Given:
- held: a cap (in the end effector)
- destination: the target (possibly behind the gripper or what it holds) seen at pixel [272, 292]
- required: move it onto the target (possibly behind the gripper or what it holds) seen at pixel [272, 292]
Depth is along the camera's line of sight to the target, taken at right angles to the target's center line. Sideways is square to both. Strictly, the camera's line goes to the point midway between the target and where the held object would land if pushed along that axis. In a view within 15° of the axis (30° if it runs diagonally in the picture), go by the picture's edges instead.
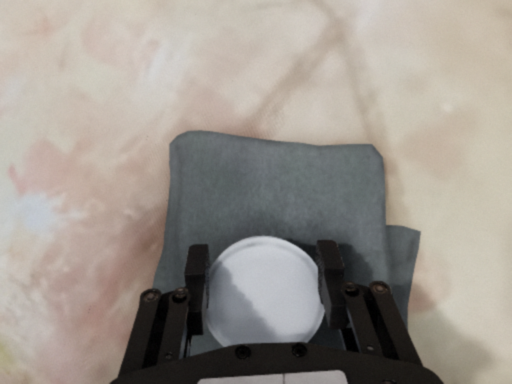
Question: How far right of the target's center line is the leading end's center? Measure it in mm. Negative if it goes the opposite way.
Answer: -3.6
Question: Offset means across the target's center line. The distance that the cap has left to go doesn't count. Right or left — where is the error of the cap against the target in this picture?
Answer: Left
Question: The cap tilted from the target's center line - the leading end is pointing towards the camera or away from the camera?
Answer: away
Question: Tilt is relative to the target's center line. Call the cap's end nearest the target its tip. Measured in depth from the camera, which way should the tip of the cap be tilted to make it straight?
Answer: Toward the camera
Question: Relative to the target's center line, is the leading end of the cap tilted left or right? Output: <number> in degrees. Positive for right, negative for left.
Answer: -12
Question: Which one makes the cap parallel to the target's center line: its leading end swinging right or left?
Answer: right
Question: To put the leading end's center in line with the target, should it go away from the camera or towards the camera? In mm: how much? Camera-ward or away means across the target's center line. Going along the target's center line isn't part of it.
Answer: away, 4.2 mm
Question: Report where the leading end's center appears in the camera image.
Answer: (262, 292)
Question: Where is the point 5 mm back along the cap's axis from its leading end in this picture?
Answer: (263, 295)
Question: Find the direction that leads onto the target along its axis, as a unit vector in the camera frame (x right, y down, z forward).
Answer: [0.23, -0.10, 0.97]
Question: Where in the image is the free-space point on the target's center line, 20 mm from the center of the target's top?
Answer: (262, 308)
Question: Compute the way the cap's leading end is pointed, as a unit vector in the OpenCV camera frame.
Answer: [-0.03, -0.05, 1.00]
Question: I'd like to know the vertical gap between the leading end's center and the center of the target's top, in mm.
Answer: 15.5 mm
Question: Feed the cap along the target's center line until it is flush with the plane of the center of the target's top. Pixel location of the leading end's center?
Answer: (269, 280)
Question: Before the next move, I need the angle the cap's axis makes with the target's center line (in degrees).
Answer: 16°
